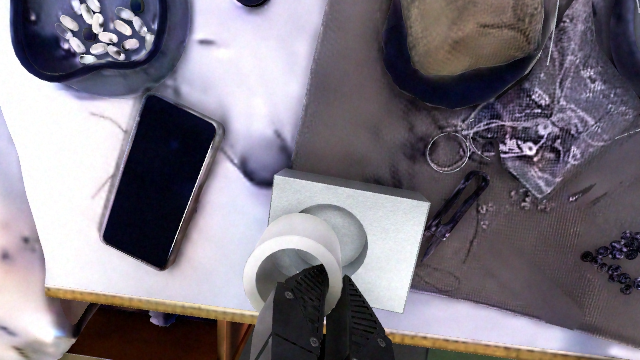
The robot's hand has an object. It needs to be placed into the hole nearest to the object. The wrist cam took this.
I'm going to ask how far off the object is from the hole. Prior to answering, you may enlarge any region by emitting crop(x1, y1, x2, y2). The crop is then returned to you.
crop(210, 130, 430, 350)
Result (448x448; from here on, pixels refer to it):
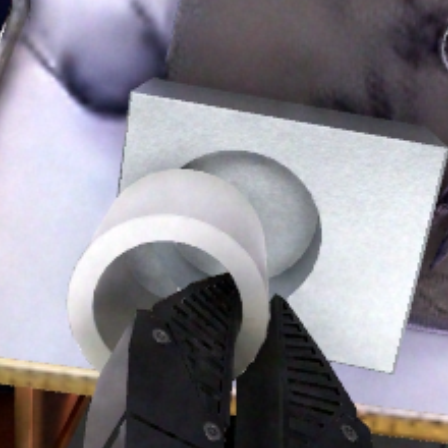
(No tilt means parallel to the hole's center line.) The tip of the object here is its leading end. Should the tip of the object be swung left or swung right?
It should be swung right.
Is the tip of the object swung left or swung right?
It's swung left.
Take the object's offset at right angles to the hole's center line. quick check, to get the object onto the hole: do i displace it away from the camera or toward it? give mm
toward the camera, 9.0 mm
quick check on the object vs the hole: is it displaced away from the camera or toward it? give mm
away from the camera, 9.0 mm
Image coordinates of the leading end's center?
(182, 246)
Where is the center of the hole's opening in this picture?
(235, 232)
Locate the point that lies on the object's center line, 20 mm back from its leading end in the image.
(176, 271)
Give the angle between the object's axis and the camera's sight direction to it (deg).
26.1
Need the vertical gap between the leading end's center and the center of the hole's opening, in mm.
7.3
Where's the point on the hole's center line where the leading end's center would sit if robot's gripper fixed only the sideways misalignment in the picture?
(233, 240)
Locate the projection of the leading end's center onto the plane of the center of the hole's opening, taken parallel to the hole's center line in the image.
(185, 239)
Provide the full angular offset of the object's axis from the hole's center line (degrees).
3.8
